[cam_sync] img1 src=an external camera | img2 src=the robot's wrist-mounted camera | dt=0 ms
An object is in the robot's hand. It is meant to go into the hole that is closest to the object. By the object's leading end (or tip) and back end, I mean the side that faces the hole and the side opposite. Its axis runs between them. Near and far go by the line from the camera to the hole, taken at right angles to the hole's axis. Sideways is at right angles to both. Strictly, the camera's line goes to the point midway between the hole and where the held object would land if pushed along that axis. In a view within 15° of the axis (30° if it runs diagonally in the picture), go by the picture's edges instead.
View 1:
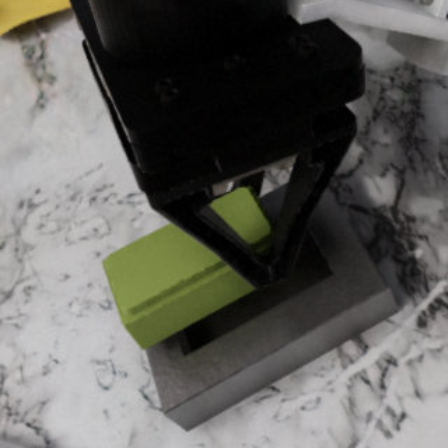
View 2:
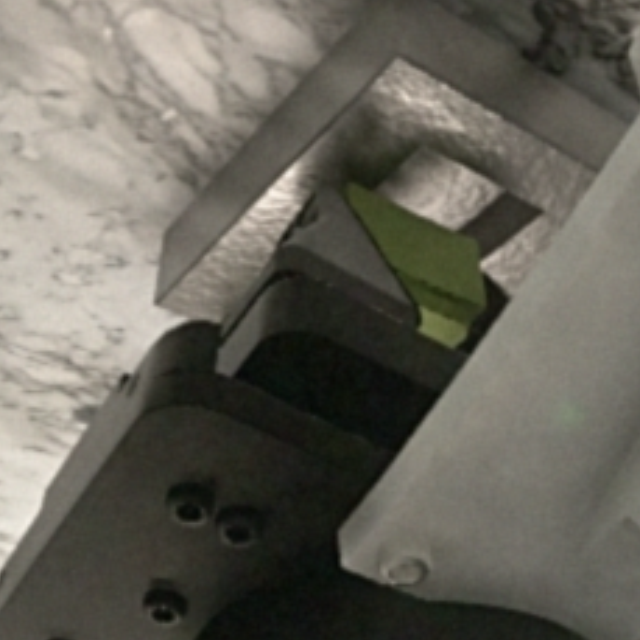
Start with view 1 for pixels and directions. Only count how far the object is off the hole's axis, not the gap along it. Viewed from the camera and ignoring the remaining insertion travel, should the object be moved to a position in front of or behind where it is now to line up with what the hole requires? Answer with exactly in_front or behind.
in_front
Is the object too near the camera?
No
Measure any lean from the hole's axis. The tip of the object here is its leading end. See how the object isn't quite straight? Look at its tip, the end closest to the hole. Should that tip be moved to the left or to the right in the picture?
Right
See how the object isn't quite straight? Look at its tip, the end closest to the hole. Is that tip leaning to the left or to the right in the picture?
Left
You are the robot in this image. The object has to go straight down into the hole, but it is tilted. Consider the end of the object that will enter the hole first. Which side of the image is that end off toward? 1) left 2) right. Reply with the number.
1
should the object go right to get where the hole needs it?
yes
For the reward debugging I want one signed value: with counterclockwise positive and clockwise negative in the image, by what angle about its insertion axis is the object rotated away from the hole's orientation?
3°
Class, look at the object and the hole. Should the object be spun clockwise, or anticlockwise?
clockwise
